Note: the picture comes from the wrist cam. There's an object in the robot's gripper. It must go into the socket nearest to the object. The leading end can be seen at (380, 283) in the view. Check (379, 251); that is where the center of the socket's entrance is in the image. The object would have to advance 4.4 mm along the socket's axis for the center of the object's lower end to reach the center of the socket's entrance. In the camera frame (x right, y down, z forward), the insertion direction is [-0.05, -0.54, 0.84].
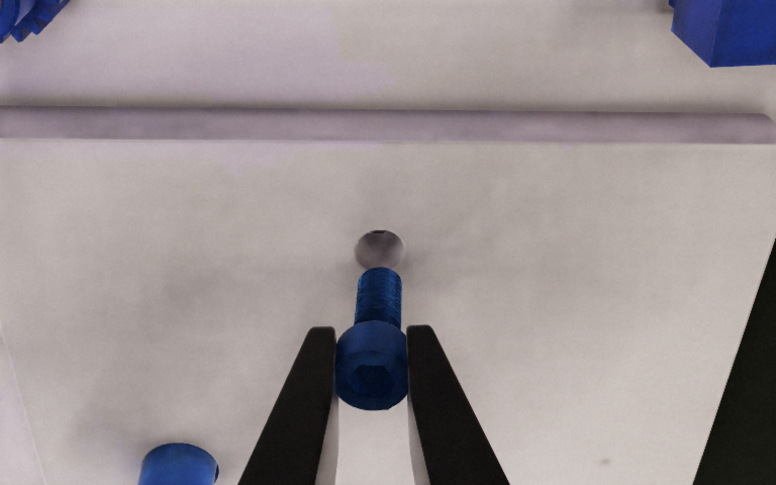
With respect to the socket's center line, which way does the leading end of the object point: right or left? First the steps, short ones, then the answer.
Leading end at (380, 283)
20 mm back along its center line: (374, 350)
If it were straight, that would be at (384, 353)
The difference has a component of 9.9 px left
At about 5.99 px/mm, that's 9.9 / 5.99 = 1.7 mm
Its rear end leans asin(1.7 / 20) = 5° that way, so its leading end points right
So: right
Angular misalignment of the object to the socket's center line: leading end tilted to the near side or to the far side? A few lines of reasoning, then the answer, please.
Leading end at (380, 283)
20 mm back along its center line: (374, 350)
If it were straight, that would be at (384, 353)
The difference has a component of 2.8 px to the near side
At about 4.63 px/mm, that's 2.8 / 4.63 = 0.6 mm
Its rear end leans asin(0.6 / 20) = 2° that way, so its leading end points to the far side
So: far side
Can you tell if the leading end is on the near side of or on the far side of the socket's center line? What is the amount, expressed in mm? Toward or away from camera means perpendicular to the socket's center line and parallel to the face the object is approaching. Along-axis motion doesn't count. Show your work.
Leading end at (380, 283), socket at (379, 251)
Gap along the axis ≈ 4.4 mm
Pushed straight in, it lands at (379, 270)
Its miss has a component of 18.9 px to the far side
Scale that way ≈ 4.36 px/mm
Offset = 18.9 / 4.36 = 4.3 mm
So: far side, 4.3 mm
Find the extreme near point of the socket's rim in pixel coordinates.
(378, 231)
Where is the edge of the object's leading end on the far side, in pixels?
(381, 302)
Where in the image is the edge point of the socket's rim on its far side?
(381, 271)
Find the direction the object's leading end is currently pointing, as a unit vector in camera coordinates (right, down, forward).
[0.04, -0.51, 0.86]
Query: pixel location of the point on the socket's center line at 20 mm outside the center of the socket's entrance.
(384, 316)
